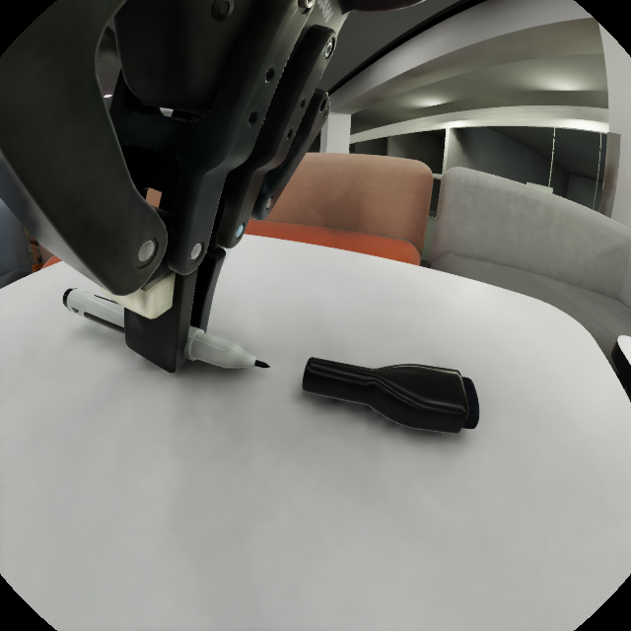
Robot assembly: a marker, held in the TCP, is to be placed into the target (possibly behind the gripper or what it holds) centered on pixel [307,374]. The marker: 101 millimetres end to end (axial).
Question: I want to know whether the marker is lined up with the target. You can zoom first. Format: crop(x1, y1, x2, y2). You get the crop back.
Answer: crop(200, 300, 350, 450)
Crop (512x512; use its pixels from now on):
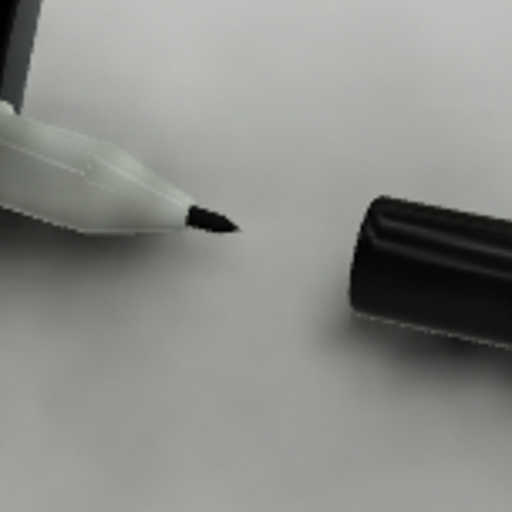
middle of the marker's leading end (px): x=242, y=230
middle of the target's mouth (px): x=365, y=254
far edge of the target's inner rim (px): x=375, y=256
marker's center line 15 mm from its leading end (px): x=89, y=185
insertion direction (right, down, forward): [0.96, 0.16, -0.21]
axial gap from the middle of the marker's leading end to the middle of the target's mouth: 12.0 mm
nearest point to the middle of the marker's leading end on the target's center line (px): x=230, y=223
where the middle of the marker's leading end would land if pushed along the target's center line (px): x=372, y=259
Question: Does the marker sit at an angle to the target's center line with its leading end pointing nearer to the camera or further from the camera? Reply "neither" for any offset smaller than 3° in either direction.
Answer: further
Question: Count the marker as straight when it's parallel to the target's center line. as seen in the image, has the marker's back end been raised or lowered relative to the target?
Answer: it's been raised.
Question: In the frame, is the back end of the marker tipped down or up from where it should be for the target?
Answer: up
